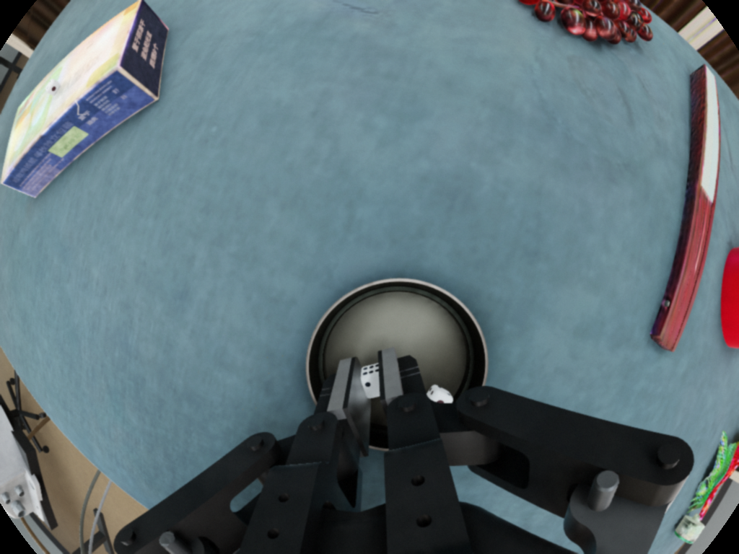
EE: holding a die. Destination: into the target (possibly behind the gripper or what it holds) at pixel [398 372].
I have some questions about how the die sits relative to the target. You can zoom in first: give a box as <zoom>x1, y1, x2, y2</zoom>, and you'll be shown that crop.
<zoom>190, 224, 520, 554</zoom>
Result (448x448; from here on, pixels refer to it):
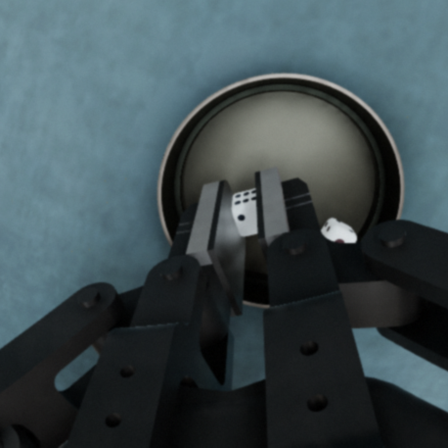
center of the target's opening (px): (282,201)
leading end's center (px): (251,202)
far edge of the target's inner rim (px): (287,305)
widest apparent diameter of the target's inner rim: 240 px
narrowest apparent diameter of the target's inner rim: 226 px
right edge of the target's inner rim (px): (401,189)
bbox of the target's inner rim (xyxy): [161, 78, 399, 305]
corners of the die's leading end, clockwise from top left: (230,192), (263,184), (272,212), (240,220)
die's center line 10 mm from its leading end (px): (251,220)
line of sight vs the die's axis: 31°
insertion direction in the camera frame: [0.04, 0.02, 1.00]
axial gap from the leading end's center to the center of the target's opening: 4 mm
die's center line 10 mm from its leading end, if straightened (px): (250,212)
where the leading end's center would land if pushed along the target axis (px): (251,199)
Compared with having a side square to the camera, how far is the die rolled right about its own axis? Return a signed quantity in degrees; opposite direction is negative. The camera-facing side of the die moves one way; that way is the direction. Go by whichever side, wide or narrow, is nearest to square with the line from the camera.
-18
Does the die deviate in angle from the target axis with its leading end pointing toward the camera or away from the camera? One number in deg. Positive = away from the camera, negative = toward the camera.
-14
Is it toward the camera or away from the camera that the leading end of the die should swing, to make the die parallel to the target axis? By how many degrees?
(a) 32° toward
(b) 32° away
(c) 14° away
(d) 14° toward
c
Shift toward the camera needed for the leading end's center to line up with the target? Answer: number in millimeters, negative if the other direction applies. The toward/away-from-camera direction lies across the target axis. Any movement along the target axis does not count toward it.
-1
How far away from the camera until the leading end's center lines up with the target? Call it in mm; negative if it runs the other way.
1
